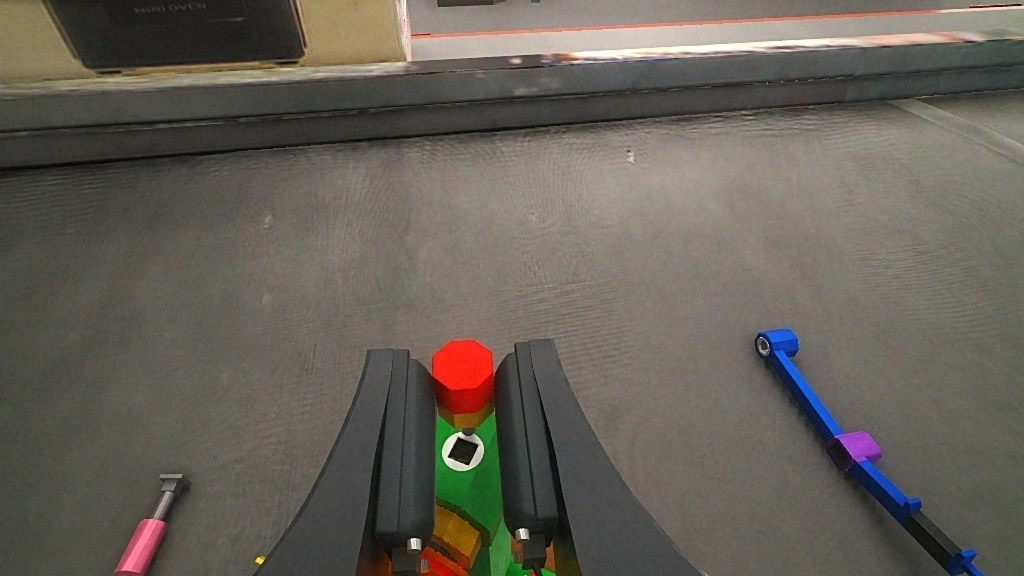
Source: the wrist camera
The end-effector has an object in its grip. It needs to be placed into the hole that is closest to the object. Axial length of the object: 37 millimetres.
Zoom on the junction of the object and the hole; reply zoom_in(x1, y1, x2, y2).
zoom_in(420, 370, 540, 490)
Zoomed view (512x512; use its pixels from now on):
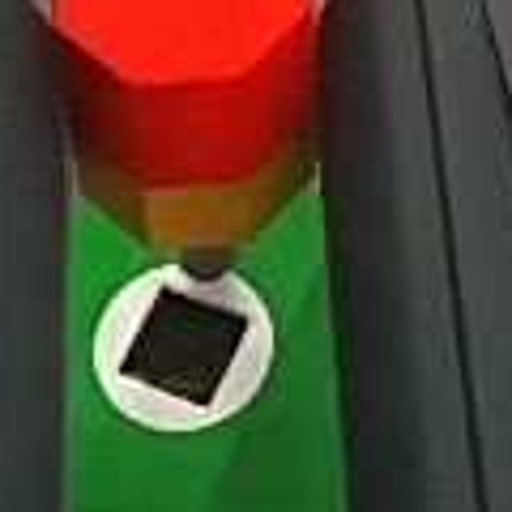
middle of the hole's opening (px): (184, 344)
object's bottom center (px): (207, 262)
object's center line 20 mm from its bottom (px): (194, 118)
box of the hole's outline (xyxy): [122, 289, 244, 401]
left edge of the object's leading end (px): (176, 266)
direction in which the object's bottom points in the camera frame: [-0.02, 0.70, 0.71]
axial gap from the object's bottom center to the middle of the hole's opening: 1.1 mm
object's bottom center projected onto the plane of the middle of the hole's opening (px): (208, 269)
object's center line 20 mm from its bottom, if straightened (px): (190, 113)

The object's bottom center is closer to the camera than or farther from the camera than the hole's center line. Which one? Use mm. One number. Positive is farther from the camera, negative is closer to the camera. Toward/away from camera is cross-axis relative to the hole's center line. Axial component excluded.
5.6

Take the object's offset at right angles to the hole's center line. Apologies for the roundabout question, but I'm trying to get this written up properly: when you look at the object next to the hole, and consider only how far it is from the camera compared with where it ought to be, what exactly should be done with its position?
Move it closer to the camera

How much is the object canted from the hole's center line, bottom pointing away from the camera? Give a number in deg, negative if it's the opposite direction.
1

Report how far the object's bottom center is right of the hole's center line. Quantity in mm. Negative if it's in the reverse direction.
2.4

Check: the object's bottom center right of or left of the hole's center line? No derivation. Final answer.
right
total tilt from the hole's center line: 2 degrees
